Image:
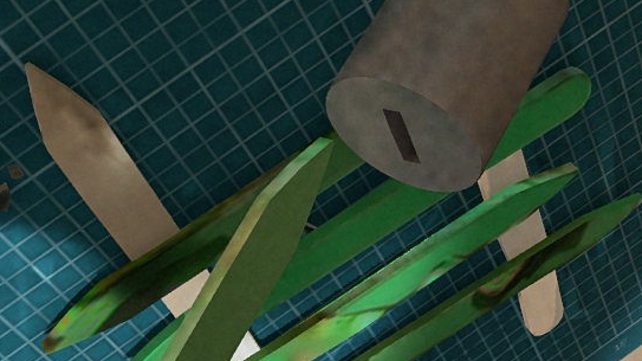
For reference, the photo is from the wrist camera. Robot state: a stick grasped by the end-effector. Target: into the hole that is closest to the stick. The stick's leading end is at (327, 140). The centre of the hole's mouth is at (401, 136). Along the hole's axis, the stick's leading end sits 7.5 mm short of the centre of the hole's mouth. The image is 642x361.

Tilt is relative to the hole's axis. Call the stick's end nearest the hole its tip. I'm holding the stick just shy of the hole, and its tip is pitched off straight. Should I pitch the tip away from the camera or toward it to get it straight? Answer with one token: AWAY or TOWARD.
TOWARD
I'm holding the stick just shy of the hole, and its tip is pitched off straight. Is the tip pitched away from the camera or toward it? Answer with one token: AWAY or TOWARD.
AWAY
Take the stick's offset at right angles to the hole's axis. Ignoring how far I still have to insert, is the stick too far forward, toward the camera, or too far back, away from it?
It's too far forward.
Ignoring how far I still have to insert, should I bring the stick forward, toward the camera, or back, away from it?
I should bring it back.
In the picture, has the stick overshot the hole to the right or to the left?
It has overshot to the left.
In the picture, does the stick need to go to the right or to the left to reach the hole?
It needs to go to the right.
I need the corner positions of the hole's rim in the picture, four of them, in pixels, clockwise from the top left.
(381, 108), (400, 112), (421, 164), (402, 160)
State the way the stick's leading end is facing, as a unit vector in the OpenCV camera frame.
[0.49, -0.73, 0.49]
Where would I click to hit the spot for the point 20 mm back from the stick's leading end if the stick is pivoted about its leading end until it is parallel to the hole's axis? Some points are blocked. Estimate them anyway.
(252, 259)
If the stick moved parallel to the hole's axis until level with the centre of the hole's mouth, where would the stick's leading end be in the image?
(353, 99)
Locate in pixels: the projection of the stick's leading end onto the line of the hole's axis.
(377, 178)
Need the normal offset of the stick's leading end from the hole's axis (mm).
9
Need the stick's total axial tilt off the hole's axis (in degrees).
2
